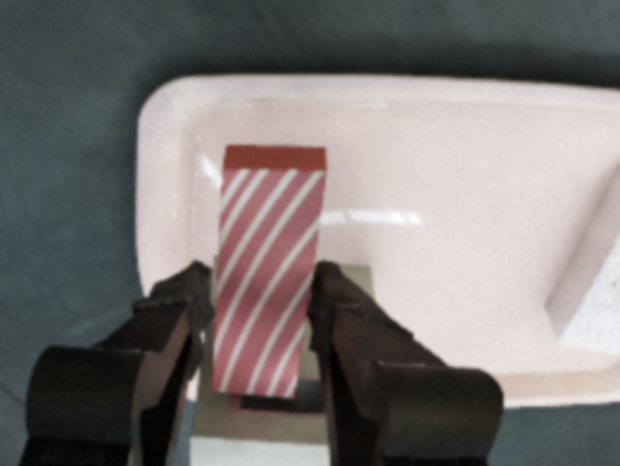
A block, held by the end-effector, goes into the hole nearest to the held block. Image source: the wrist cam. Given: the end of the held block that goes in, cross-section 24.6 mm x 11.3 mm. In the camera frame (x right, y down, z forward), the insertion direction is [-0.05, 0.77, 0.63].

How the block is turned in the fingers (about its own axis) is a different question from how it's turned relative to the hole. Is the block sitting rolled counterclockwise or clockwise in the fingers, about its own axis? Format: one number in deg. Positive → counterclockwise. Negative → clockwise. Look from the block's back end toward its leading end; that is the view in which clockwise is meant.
-2
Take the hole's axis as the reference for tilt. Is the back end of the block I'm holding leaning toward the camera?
No.
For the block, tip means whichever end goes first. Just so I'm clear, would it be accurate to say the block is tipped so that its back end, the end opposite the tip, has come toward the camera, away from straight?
No
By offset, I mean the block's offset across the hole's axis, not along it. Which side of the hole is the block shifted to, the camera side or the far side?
The far side, 1.8 mm.
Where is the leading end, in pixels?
[254, 382]
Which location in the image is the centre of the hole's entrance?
[285, 394]
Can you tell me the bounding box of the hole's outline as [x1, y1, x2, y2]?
[239, 375, 330, 415]
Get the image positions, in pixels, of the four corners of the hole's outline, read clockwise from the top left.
[242, 375], [329, 380], [330, 415], [239, 409]
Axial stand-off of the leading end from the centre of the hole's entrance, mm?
2.2 mm
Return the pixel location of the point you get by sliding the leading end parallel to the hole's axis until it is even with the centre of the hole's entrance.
[253, 386]
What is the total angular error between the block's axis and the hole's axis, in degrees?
2
